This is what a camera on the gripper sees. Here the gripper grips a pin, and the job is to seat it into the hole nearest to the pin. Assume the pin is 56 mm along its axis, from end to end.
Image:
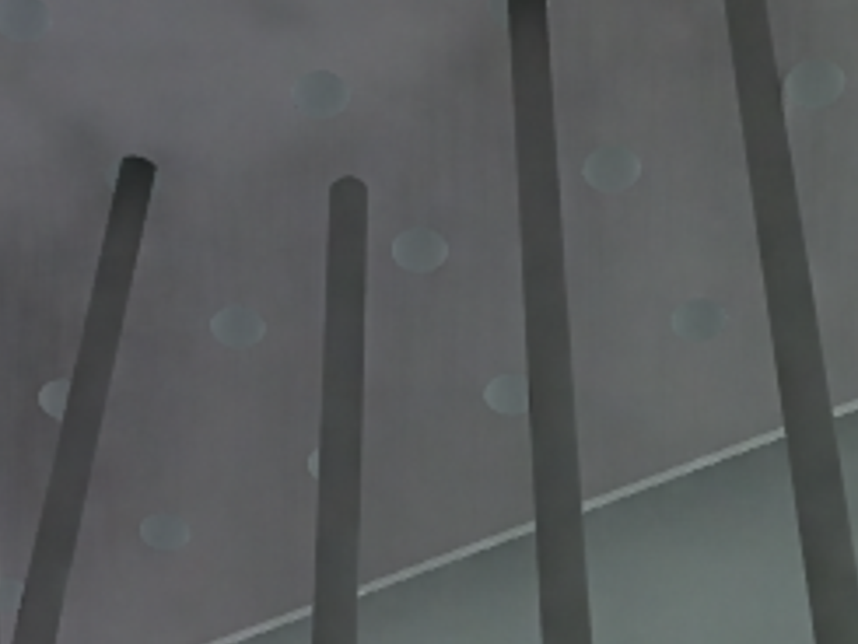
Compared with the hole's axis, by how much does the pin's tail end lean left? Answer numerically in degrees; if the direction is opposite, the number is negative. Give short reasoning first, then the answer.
Leading end at (348, 183)
20 mm back along its center line: (338, 509)
If it were straight, that would be at (328, 490)
The difference has a component of 12.0 px right
At about 26.14 px/mm, that's 12.0 / 26.14 = 0.5 mm
Its tail end leans asin(0.5 / 20) = 1° that way, so its leading end points left
=> -1
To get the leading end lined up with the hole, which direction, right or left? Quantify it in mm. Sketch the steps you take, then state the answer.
Leading end at (348, 183), hole at (320, 94)
Gap along the axis ≈ 6.8 mm
Pushed straight in, it lands at (354, 95)
Its miss has a component of 34.1 px right
Scale that way ≈ 22.26 px/mm
Offset = 34.1 / 22.26 = 1.5 mm
=> Left, 1.5 mm
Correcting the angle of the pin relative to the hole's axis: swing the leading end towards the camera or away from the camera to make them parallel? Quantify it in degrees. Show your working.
If it were straight, the pin would be seen about 36° from end-on
It's seen about 39° from end-on
Its tail end leans 39 - 36 = 3° away from the camera, so its leading end points towards the camera
=> Away, 3°
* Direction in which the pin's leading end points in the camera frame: [0.05, -0.70, 0.72]
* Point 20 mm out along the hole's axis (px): (297, 376)
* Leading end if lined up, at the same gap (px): (313, 183)
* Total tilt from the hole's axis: 3°
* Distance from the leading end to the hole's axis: 1.5 mm
